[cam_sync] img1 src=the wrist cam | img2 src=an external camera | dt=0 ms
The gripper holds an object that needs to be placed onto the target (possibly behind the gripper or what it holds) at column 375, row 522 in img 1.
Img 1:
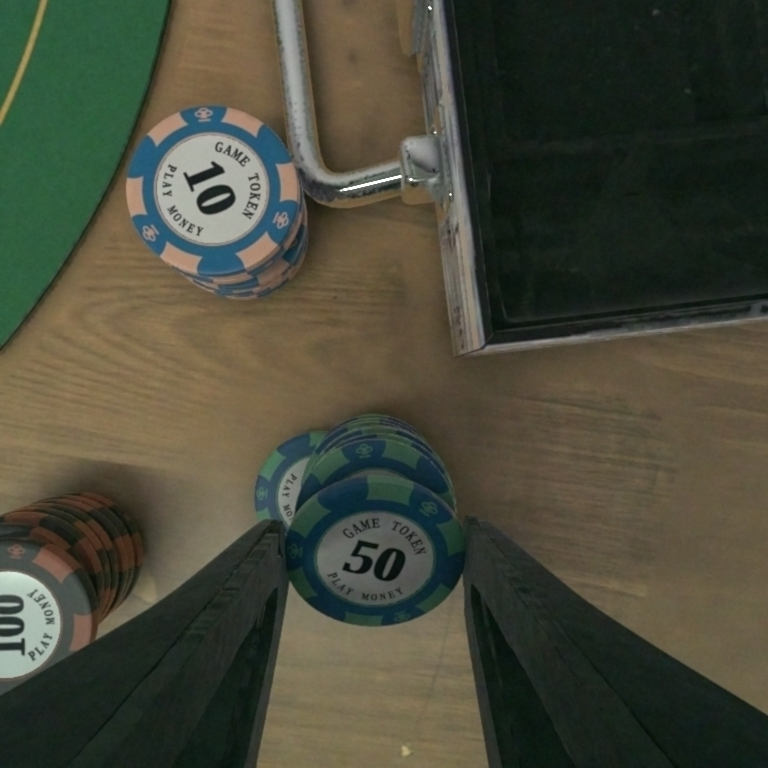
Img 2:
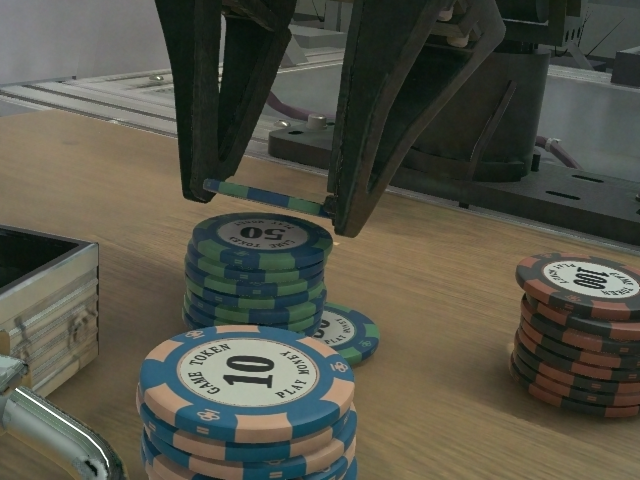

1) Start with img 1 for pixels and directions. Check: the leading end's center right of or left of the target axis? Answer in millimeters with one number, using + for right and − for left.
-0.1

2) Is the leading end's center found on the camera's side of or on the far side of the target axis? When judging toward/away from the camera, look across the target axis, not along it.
far side

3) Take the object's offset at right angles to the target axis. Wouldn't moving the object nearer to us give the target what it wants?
Yes

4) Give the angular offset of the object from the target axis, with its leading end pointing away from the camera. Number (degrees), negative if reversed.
-20

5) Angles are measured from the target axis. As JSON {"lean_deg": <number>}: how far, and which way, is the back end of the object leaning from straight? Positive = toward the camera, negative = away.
{"lean_deg": -20}
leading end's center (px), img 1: [375, 550]
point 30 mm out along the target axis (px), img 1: [376, 583]
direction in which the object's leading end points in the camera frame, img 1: [-0.02, -0.34, 0.94]
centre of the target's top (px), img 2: [263, 232]
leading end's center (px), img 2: [271, 205]
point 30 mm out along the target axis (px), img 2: [270, 128]
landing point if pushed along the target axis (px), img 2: [269, 229]
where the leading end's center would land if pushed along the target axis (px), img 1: [375, 538]
